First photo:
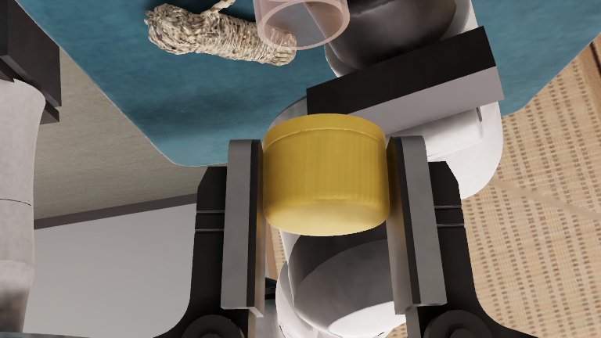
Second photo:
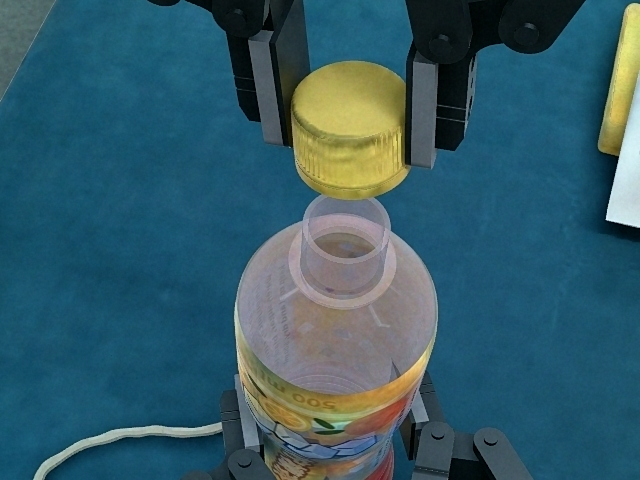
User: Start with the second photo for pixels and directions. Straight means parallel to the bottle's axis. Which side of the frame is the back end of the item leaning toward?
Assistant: Left

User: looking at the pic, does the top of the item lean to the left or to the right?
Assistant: left

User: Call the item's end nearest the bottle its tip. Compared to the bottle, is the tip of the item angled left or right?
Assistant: Right.

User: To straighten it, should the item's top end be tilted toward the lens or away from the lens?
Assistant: Toward the lens, 8 degrees.

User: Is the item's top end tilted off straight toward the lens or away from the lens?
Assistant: Away from the lens, 8 degrees.

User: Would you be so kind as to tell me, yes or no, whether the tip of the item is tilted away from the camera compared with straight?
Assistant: No

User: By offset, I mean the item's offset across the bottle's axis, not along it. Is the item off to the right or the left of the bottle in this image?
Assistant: The left

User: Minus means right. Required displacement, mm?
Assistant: -0.6 mm
